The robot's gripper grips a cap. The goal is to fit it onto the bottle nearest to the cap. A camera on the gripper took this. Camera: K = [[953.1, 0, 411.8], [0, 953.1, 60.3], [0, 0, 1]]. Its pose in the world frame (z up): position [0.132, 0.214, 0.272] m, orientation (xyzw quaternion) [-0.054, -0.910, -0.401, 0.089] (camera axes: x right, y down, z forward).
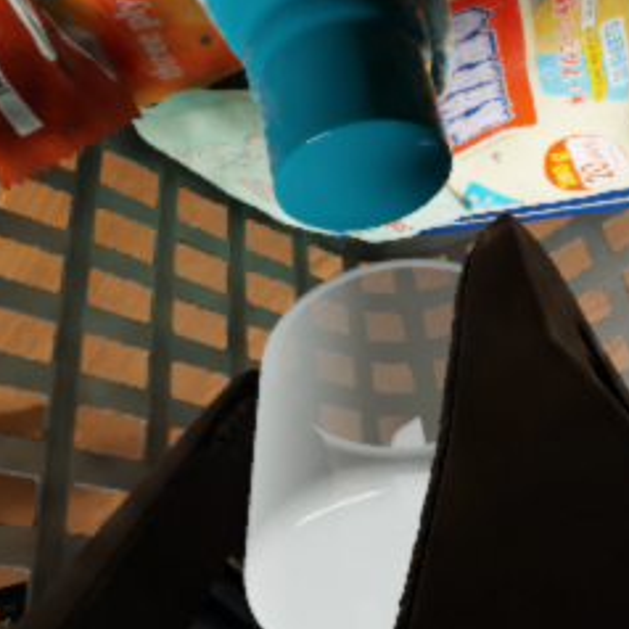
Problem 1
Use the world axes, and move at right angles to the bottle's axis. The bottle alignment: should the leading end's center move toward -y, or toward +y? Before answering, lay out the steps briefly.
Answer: Move to the right ≈ -0.2 mm, along [-1.00, -0.06, 0.00]
Move away from the viewer ≈ 5.8 mm, along [-0.06, 1.00, 0.00]
y: -0.2 × -0.06 + 5.8 × 1.0 = 5.8 mm
Answer: +y
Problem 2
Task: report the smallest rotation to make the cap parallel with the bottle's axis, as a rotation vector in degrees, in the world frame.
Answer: [-17, -6, 0]
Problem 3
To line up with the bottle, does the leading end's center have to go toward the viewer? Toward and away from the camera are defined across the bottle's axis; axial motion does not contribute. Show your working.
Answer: Leading end at (405, 362), bottle at (365, 184)
Gap along the axis ≈ 29.7 mm
Pushed straight on, it lands at (362, 160)
Its miss has a component of 24.7 px toward the viewer
Scale that way ≈ 4.23 px/mm
Offset = 24.7 / 4.23 = 5.8 mm
Answer: no
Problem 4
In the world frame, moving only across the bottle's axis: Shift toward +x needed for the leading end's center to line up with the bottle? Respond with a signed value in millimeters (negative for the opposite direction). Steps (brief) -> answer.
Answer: Move to the right ≈ -0.2 mm, along [-1.00, -0.06, 0.00]
Move away from the viewer ≈ 5.8 mm, along [-0.06, 1.00, 0.00]
x: -0.2 × -1.0 + 5.8 × -0.06 = -0.1 mm
Answer: -0.1
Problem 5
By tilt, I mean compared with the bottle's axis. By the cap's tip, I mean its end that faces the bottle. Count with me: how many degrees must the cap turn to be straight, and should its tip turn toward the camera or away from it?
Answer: 17 degrees, toward the camera.
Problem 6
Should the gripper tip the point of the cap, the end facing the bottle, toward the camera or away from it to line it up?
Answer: Toward the camera
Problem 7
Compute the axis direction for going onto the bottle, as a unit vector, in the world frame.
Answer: [0.00, 0.00, -1.00]
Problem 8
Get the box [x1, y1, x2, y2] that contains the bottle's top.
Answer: [274, 125, 454, 237]
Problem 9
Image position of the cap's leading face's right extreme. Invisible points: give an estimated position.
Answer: (546, 339)
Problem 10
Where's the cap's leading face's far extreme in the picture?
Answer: (421, 453)
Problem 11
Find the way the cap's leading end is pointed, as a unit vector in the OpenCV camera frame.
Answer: [-0.08, -0.51, 0.86]
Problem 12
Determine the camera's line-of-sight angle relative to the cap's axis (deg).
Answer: 48
